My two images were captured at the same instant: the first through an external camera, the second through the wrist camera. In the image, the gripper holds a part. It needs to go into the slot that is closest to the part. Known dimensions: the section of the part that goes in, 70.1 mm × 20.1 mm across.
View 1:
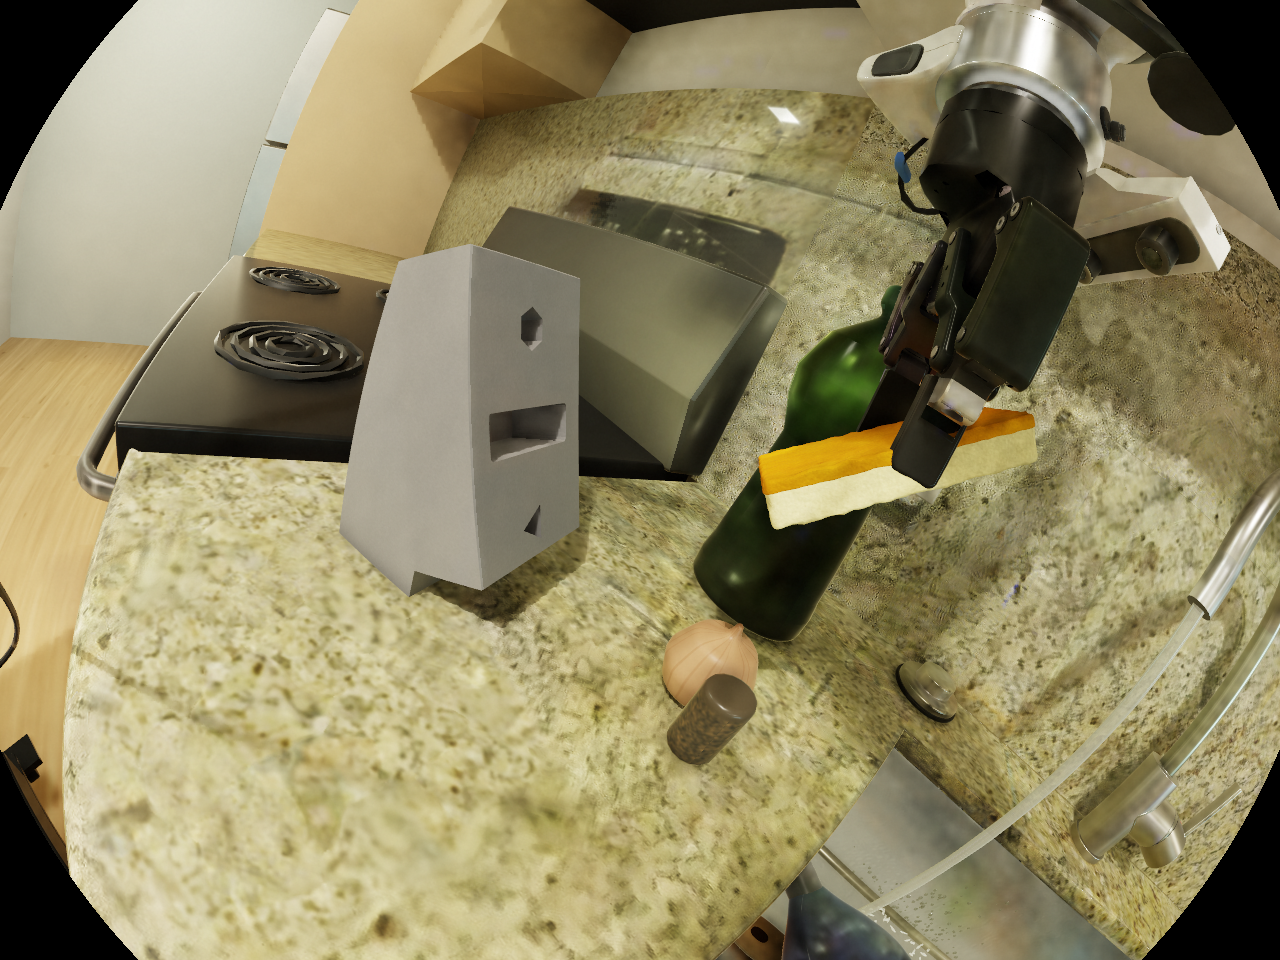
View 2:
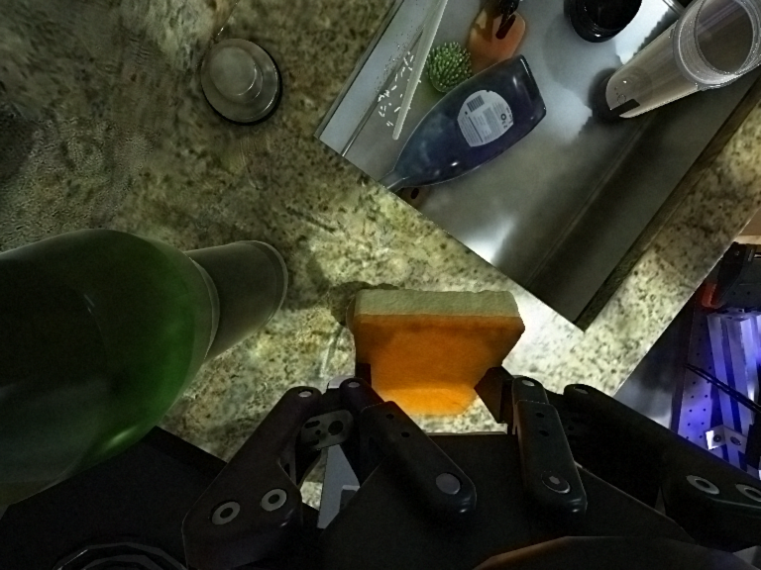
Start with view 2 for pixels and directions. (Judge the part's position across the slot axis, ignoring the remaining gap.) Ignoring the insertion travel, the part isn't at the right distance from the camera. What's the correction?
Bring it closer to the camera.
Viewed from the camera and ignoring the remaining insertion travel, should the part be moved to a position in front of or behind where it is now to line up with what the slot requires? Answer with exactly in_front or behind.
in_front
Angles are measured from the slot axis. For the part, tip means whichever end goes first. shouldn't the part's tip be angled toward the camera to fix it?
yes
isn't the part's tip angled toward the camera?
no
